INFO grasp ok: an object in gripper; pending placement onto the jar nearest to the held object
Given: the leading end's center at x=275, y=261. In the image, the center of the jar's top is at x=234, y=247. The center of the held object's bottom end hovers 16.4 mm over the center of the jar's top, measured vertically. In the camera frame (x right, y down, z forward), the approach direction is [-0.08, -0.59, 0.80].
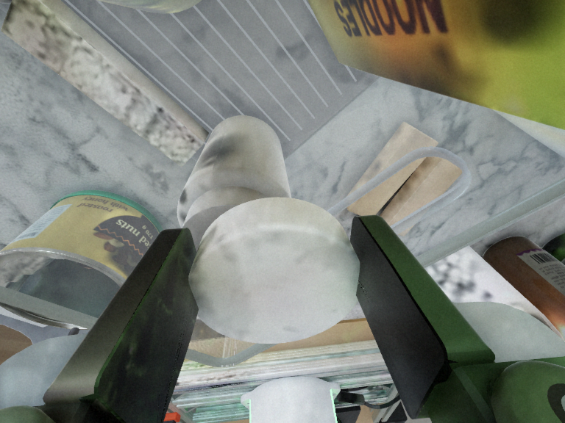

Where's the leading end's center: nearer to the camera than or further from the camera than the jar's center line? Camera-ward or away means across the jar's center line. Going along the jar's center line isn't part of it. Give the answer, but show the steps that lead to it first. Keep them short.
Leading end at x=275, y=261, jar at x=234, y=247
Gap along the axis ≈ 16.4 mm
Pushed straight on, it lands at x=272, y=227
Its miss has a component of 20.4 px nearer to the camera
Scale that way ≈ 1.94 px/mm
Offset = 20.4 / 1.94 = 10.5 mm
Answer: Nearer
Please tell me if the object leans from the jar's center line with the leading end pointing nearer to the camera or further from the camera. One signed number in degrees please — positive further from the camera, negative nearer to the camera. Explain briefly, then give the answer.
Leading end at x=275, y=261
10 mm back along its center line: x=276, y=286
If it were straight, that would be at x=277, y=288
The difference has a component of 1.7 px nearer to the camera
At about 2.21 px/mm, that's 1.7 / 2.21 = 0.8 mm
Its back end leans asin(0.8 / 10) = 5° that way, so its leading end points further from the camera
Answer: +5
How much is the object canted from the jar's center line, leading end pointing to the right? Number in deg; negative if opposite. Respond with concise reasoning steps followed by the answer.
Leading end at x=275, y=261
10 mm back along its center line: x=276, y=286
If it were straight, that would be at x=277, y=288
The difference has a component of 0.6 px to the left
At about 3.55 px/mm, that's 0.6 / 3.55 = 0.2 mm
Its back end leans asin(0.2 / 10) = 1° that way, so its leading end points to the right
Answer: +1
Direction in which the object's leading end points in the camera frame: [-0.07, -0.53, 0.85]
